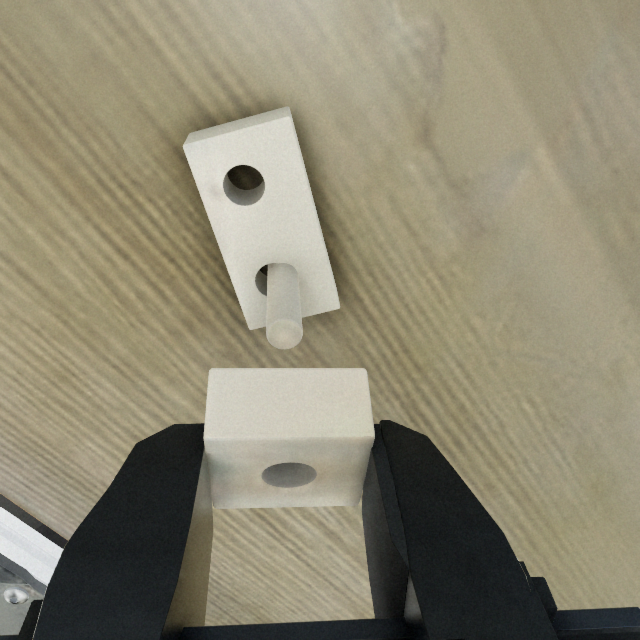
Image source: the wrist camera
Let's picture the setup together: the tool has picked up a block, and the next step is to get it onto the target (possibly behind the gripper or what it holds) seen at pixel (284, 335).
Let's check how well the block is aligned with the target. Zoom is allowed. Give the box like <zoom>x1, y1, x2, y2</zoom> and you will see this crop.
<zoom>170, 290, 400, 520</zoom>
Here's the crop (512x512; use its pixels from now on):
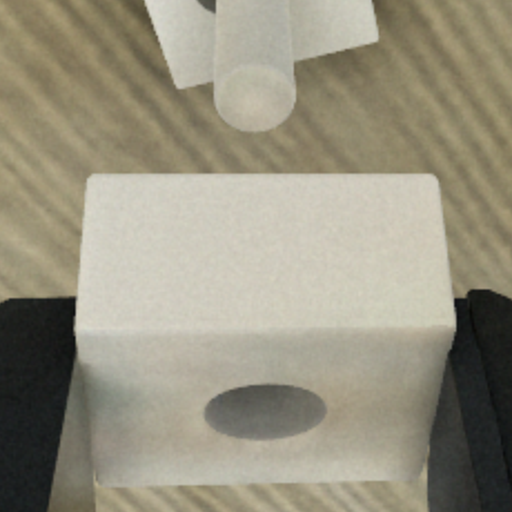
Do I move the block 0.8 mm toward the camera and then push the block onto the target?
Not yet. That move goes the wrong way. Swing the block's back end 20° toward the camera, pivoting on its leading end. Shift the block 0.8 mm away from the camera. Then push it straight on.
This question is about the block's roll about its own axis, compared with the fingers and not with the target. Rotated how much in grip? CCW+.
-2°
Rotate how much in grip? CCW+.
+2°
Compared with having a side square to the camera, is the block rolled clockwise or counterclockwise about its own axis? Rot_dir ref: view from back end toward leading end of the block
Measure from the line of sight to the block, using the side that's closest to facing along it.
clockwise
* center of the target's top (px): x=255, y=101
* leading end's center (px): x=260, y=262
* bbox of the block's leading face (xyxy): [82, 168, 442, 343]
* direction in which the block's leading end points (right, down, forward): [-0.05, -0.76, 0.65]
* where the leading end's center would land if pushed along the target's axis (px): x=255, y=95
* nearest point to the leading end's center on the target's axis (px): x=260, y=269
